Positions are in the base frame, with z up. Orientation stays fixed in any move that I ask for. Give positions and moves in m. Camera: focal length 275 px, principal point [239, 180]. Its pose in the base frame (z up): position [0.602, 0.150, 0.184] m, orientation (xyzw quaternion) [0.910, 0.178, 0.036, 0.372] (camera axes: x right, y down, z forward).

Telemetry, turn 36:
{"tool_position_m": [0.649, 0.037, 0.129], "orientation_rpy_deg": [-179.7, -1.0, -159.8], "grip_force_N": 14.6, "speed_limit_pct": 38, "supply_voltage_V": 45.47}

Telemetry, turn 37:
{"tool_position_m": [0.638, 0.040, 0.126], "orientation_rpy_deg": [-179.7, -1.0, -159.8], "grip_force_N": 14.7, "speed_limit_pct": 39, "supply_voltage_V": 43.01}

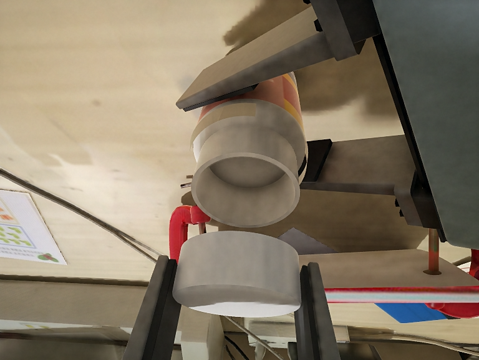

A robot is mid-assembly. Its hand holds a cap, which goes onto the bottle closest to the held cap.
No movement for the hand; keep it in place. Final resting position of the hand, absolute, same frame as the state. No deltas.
[0.638, 0.040, 0.126]

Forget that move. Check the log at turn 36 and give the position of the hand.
[0.649, 0.037, 0.129]

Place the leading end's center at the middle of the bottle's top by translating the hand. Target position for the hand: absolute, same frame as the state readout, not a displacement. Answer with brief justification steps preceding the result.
Now at [0.638, 0.040, 0.126]
Move by [-0.007, 0.024, -0.015]
x: 0.638 - 0.007 = 0.631
y: 0.040 + 0.024 = 0.064
z: 0.126 - 0.015 = 0.111
Answer: [0.631, 0.064, 0.111]

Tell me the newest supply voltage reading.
43.01 V
